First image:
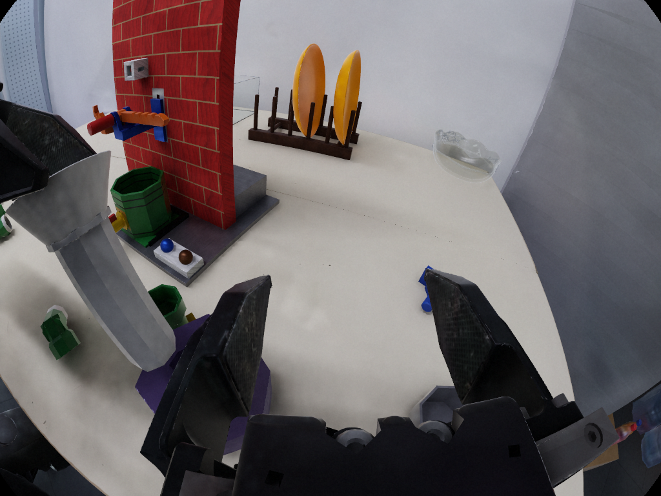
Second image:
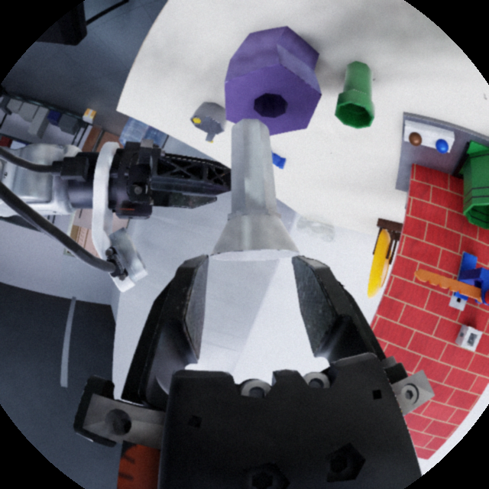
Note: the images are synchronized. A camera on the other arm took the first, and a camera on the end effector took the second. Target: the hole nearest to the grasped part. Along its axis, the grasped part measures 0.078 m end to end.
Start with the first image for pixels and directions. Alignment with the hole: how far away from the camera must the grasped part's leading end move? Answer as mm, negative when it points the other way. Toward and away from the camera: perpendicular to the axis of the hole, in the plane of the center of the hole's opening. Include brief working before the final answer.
The first image: leading end at (156, 352), hole at (187, 364)
The second image: leading end at (249, 129), hole at (270, 106)
Let g be the gap along the axis, d the offset away from the first image's camera, and s the offset downward in the first image
s ≈ 7.5 mm
In the first image it looks 12.6 mm out along the axis: 0.74 g + 0.68 d - 0.02 s = 12.6
In the second image it looks -13.3 mm across the axis (right is positive): 0.95 d - 0.32 s = -13.3
Solving: g = 27.8 mm, d = -11.5 mm
=> +11.5
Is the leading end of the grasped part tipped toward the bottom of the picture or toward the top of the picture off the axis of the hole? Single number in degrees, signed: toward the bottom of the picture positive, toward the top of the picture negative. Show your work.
Leading end at (156, 352)
50 mm back along its center line: (89, 252)
If it were straight, that would be at (85, 258)
The difference has a component of 6.4 px toward the top of the picture
At about 2.68 px/mm, that's 6.4 / 2.68 = 2.4 mm
Its rear end leans asin(2.4 / 50) = 3° that way, so its leading end points toward the bottom of the picture
=> +3
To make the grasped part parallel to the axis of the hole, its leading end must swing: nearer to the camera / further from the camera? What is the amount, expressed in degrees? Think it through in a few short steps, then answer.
If it were straight, the grasped part would be seen about 53° from end-on
It's seen about 57° from end-on
Its rear end leans 57 - 53 = 4° further from the camera, so its leading end points nearer to the camera
=> further, 4°
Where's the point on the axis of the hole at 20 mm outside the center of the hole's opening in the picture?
(166, 340)
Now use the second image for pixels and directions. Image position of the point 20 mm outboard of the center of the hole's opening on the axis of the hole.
(271, 124)
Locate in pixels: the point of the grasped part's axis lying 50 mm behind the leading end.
(253, 202)
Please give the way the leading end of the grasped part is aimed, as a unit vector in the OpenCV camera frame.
[-0.03, -0.99, 0.17]
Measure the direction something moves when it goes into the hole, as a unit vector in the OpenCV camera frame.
[0.06, -0.98, 0.18]
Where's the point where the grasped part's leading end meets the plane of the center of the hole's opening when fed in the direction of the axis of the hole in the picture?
(251, 102)
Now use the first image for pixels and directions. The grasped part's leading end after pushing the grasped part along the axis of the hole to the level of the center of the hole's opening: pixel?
(188, 385)
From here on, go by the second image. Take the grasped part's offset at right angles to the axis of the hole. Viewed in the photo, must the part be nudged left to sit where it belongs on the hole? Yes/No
No
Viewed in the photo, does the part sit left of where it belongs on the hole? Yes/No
Yes
